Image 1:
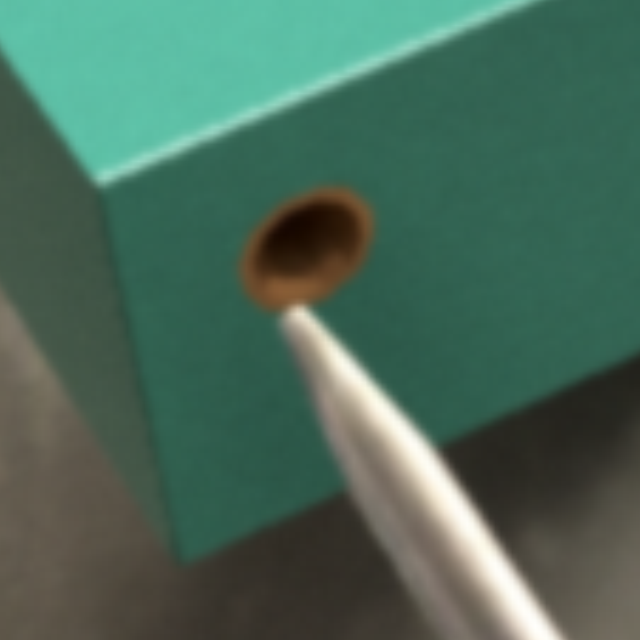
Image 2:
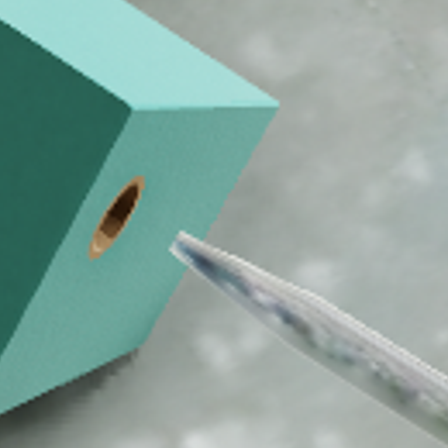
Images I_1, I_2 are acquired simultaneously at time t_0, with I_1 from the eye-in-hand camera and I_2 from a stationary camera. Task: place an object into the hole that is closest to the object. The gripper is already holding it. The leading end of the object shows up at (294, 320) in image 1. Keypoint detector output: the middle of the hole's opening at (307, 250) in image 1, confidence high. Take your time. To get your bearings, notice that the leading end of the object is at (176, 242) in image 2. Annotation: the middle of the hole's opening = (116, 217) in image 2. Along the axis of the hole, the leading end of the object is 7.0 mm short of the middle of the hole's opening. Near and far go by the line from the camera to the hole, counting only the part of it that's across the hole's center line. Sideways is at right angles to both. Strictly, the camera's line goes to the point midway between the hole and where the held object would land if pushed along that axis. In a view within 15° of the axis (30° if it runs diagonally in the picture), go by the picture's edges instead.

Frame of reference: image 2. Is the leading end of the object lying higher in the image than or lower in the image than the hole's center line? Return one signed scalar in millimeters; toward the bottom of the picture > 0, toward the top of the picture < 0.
-1
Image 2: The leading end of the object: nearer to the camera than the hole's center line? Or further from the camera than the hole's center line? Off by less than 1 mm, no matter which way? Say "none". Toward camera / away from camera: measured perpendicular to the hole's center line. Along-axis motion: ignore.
Nearer
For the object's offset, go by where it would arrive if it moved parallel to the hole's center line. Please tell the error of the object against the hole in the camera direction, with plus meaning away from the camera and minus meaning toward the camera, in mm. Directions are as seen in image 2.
-5 mm
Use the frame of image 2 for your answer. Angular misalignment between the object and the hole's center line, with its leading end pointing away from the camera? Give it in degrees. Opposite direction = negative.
4
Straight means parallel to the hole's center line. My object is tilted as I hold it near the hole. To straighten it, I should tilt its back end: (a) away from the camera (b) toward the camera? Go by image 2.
a
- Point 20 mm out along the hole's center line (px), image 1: (470, 459)
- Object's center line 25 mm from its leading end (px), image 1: (483, 610)
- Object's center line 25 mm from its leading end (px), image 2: (408, 387)
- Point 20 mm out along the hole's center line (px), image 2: (292, 334)
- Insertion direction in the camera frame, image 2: [-0.83, -0.55, 0.04]
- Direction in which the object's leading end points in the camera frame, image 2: [-0.83, -0.54, 0.11]
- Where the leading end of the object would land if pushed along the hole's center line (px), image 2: (112, 199)
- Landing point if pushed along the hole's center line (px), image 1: (241, 250)
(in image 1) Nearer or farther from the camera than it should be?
nearer
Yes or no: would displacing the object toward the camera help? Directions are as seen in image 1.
No
